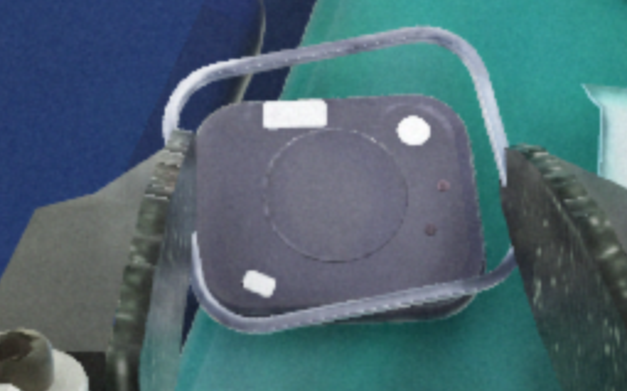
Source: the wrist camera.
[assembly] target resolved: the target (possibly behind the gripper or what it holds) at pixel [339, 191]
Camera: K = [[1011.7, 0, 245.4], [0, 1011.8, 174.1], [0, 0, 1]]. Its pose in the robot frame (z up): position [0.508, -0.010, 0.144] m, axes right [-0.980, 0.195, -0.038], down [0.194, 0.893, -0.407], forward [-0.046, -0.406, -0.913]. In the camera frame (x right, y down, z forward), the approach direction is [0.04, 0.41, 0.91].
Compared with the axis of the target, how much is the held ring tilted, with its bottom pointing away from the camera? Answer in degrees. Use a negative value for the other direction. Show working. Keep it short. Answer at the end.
If it were straight, the held ring would be seen about 24° from end-on
It's seen about 18° from end-on
Its upper end leans 24 - 18 = 6° nearer to the camera, so its bottom points further from the camera
=> +6
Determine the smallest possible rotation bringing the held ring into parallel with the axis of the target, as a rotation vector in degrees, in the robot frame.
[7, -1, 0]
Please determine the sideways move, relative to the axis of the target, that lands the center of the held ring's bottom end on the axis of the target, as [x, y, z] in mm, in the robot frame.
[-1.0, -2.9, 0.0]
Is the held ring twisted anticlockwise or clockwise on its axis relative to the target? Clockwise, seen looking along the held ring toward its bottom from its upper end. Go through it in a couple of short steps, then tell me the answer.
Across its bottom, its midline runs from (177, 207) to (504, 145)
Matched to the target, that would run from (175, 178) to (509, 174)
So it's rolled about 11° anticlockwise
=> Anticlockwise
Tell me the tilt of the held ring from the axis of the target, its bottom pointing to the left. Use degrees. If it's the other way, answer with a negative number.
+1
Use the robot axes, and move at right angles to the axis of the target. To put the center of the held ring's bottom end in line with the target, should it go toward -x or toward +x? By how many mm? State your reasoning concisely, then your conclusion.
Move to the right ≈ 0.0 mm, along [-0.94, 0.34, 0.00]
Move further from the camera ≈ 3.1 mm, along [-0.34, -0.94, 0.00]
x: 0.0 × -0.94 + 3.1 × -0.34 = -1.1 mm
=> 1.1 mm -x
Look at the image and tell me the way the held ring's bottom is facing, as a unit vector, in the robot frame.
[-0.02, -0.11, -0.99]
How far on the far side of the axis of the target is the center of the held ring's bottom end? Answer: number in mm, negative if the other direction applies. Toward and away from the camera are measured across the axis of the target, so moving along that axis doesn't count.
-3.1
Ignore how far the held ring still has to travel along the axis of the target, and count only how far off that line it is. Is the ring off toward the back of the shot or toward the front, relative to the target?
Toward the front
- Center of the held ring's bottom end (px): (341, 176)
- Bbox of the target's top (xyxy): [205, 96, 479, 295]
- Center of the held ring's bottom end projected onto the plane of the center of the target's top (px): (337, 211)
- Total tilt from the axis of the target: 7°
